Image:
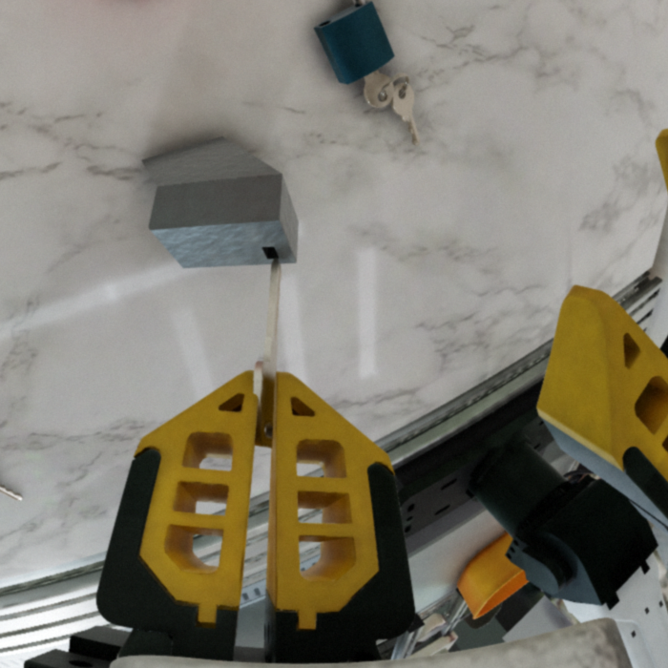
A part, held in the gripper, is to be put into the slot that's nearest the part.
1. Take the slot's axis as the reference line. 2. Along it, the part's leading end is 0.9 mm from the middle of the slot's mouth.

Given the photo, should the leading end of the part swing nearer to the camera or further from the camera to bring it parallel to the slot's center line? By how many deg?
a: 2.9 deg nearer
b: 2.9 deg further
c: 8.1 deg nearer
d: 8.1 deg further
b

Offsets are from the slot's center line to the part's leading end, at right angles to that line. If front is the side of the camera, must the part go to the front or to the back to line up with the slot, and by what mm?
To the front, 2.5 mm.

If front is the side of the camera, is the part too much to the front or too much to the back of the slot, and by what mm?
Too much to the back, 2.5 mm.

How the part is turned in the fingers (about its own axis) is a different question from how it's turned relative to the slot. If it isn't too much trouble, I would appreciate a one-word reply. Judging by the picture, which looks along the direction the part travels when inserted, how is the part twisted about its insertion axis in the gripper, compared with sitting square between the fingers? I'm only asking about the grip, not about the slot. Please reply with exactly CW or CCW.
CCW

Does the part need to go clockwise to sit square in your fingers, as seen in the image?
Yes

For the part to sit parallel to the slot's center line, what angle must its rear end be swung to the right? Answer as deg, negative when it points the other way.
0.3

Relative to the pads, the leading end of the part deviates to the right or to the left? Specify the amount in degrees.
0.2 deg right

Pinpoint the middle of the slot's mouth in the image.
(270, 253)

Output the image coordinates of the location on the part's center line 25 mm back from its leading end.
(270, 345)

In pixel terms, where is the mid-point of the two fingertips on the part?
(269, 364)

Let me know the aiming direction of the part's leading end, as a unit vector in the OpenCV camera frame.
[0.06, -0.92, 0.38]

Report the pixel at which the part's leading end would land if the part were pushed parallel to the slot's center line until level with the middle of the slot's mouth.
(277, 257)

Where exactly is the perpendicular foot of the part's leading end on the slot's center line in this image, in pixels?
(270, 255)

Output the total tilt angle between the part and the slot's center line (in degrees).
2.9
